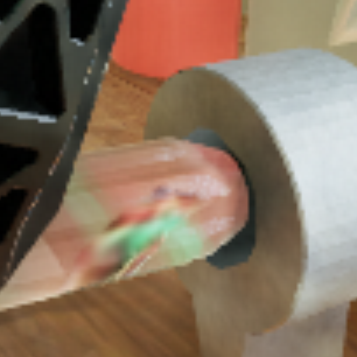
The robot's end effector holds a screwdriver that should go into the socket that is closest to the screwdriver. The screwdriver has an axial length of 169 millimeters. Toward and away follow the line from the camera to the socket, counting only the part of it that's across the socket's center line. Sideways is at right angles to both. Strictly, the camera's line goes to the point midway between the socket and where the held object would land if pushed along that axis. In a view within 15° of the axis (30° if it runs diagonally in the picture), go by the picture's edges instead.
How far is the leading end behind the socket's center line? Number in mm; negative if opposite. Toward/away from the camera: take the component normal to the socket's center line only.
-6.9

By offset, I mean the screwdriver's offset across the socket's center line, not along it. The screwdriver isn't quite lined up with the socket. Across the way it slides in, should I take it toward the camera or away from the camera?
away
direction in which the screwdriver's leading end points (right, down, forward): [0.91, -0.10, 0.40]

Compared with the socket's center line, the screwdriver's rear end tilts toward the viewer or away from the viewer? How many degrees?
away, 2°
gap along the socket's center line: 0.6 mm
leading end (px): [226, 190]
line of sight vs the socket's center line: 57°
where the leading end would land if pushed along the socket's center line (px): [228, 189]
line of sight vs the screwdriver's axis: 58°
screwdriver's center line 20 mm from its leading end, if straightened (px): [132, 216]

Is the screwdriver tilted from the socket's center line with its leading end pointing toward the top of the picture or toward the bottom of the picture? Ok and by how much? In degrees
down, 2°

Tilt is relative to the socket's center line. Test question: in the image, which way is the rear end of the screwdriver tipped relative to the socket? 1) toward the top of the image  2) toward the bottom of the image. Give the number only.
1
